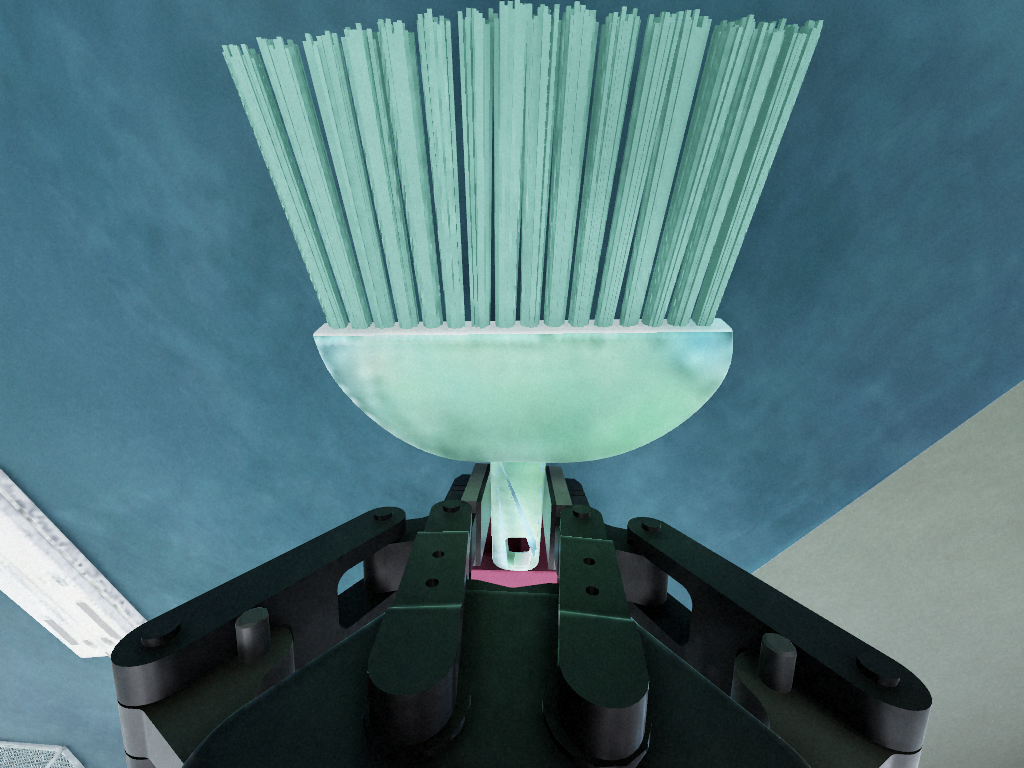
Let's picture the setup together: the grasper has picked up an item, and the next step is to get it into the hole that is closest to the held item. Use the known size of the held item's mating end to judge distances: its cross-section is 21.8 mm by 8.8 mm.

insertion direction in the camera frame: [-0.02, 0.90, 0.43]
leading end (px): (516, 563)
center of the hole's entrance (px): (495, 544)
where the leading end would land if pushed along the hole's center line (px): (516, 564)
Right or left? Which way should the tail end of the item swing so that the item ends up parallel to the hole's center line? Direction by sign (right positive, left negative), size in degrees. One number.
0.5
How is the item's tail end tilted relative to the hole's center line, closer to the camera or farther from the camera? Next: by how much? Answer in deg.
closer, 7.8 degrees
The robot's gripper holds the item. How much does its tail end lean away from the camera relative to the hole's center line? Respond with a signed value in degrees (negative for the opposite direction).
-7.8
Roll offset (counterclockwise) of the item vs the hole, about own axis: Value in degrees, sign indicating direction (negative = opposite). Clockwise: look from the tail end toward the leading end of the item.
-1.0
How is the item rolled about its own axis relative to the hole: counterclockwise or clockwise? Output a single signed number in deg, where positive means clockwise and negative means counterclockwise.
1.0
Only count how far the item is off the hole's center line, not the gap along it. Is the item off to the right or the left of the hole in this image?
The right
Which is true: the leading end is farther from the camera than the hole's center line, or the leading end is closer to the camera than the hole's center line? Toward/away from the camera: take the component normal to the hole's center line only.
closer
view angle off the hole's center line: 41.0 degrees
